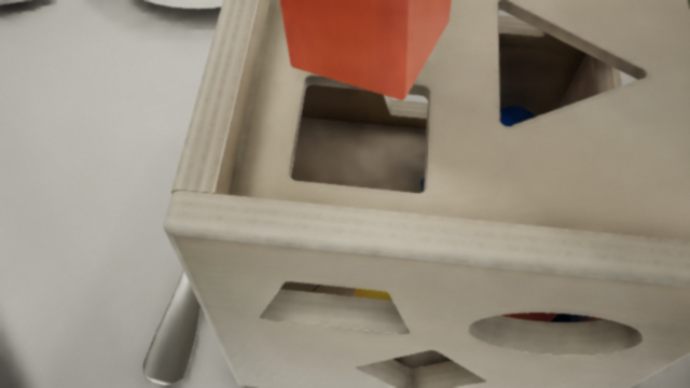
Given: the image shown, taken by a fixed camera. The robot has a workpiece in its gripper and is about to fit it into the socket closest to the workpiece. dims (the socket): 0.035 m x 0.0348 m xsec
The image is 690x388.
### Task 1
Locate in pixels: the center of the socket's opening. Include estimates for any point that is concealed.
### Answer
(362, 131)

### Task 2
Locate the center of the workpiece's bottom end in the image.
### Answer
(371, 44)

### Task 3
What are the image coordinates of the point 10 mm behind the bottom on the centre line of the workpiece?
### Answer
(370, 11)

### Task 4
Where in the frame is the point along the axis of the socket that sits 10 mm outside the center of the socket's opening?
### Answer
(364, 107)

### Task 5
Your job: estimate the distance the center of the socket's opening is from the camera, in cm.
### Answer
16.8 cm

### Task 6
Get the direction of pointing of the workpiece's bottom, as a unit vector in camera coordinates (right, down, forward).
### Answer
[0.06, 0.56, 0.83]

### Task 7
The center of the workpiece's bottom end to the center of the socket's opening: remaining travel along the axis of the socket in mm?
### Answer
25 mm

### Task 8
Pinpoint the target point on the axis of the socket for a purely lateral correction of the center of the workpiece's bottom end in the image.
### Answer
(368, 68)

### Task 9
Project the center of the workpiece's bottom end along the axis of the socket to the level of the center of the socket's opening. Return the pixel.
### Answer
(365, 108)

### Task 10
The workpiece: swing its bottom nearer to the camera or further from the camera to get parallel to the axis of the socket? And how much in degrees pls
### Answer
4° further

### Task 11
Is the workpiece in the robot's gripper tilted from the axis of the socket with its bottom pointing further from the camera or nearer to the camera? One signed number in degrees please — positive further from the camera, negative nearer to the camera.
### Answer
-4

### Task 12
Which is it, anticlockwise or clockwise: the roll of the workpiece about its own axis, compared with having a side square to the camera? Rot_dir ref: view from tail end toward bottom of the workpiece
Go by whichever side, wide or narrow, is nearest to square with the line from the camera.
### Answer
clockwise

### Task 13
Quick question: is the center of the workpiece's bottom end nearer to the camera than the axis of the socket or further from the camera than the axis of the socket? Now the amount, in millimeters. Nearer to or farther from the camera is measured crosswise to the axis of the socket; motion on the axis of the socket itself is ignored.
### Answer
7 mm further

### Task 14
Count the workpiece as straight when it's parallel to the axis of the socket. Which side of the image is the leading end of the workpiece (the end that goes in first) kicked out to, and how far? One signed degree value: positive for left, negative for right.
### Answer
-5°

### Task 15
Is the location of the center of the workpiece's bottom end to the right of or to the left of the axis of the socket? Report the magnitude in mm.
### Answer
0 mm

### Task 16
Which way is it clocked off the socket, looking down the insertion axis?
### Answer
Clockwise

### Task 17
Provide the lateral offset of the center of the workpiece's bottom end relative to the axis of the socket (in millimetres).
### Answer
7
